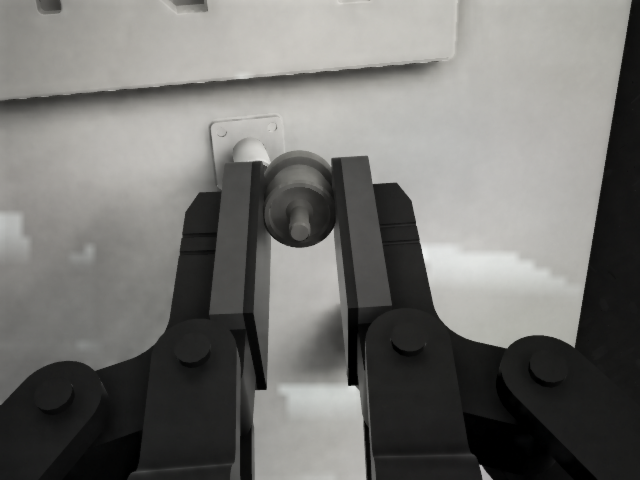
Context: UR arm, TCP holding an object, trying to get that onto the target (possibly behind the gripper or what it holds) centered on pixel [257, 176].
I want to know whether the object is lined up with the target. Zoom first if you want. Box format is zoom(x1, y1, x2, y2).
zoom(180, 50, 380, 250)
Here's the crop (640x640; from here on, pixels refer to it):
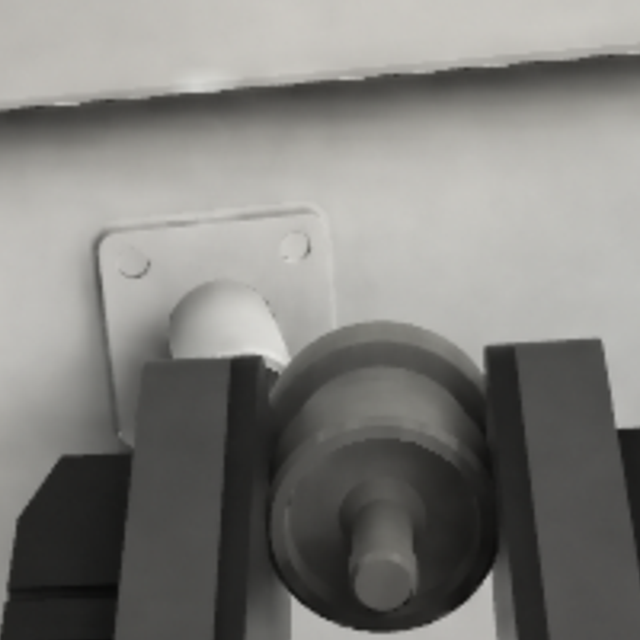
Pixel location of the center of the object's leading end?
[382, 430]
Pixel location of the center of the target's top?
[247, 403]
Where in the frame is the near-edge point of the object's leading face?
[341, 324]
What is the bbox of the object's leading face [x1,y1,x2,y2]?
[264, 318, 499, 536]
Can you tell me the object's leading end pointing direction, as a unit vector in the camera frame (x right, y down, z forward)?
[-0.03, -0.45, 0.89]
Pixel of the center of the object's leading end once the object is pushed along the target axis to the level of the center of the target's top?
[330, 323]
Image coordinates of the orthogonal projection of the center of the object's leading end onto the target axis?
[288, 519]
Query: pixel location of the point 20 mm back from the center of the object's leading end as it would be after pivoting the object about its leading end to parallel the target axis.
[448, 566]
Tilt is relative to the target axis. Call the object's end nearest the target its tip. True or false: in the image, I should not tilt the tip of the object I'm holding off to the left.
False
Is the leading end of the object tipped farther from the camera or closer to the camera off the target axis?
Farther
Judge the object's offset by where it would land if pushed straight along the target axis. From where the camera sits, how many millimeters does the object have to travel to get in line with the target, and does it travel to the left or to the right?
8 mm, to the left
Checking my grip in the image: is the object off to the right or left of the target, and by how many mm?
Right, 8 mm
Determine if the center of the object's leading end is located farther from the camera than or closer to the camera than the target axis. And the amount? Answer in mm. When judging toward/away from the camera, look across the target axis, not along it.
Closer, 3 mm
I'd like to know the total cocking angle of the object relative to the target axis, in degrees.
10.4°
